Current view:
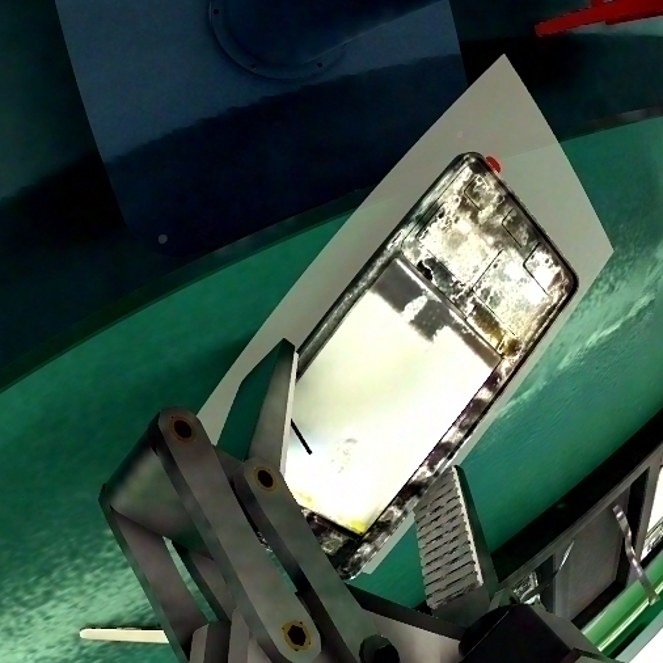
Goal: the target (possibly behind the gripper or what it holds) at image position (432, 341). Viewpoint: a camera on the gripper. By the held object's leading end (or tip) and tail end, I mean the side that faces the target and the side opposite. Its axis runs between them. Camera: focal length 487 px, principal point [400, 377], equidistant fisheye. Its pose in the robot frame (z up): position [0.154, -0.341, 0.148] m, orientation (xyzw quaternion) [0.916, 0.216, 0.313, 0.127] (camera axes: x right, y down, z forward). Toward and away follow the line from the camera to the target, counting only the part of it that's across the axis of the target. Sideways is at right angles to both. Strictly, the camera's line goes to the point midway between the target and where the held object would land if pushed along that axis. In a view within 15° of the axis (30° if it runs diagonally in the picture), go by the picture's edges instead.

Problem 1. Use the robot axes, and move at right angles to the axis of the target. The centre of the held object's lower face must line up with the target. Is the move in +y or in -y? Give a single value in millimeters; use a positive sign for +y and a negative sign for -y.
16.1

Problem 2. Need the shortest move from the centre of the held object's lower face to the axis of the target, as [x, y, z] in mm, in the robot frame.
[13.6, 16.1, 0.0]

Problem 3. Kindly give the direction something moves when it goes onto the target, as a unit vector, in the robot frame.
[0.00, 0.00, -1.00]

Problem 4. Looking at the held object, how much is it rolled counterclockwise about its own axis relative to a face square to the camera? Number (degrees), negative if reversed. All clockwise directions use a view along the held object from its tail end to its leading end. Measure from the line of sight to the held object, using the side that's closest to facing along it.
-2

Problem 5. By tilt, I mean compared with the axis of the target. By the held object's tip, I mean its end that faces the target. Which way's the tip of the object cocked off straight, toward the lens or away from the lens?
Away

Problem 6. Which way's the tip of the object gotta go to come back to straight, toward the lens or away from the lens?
Toward

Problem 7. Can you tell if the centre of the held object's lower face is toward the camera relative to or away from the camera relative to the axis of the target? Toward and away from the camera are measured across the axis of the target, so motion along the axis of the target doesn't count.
Toward

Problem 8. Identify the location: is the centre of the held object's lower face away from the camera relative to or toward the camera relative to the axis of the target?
Toward

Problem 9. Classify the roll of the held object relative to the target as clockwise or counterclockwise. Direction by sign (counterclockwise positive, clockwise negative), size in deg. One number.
1

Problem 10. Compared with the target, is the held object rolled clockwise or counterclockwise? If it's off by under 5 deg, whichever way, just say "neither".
neither

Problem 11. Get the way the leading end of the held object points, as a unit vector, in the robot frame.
[0.17, -0.02, -0.99]

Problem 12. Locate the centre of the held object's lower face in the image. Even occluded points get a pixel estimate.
[402, 375]

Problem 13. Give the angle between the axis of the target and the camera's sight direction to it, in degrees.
40

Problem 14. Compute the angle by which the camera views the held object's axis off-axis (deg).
30

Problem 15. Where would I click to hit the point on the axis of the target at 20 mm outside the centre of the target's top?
[464, 358]

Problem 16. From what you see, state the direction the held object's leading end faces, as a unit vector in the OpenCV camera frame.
[-0.40, -0.29, 0.87]

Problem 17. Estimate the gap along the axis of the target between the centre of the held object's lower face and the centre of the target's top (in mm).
10.2

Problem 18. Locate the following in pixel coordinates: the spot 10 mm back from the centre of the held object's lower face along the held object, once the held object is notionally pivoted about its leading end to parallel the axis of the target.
[417, 385]

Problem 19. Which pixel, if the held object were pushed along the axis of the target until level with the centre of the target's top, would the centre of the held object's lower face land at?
[388, 365]

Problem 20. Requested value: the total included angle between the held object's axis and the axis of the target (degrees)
10
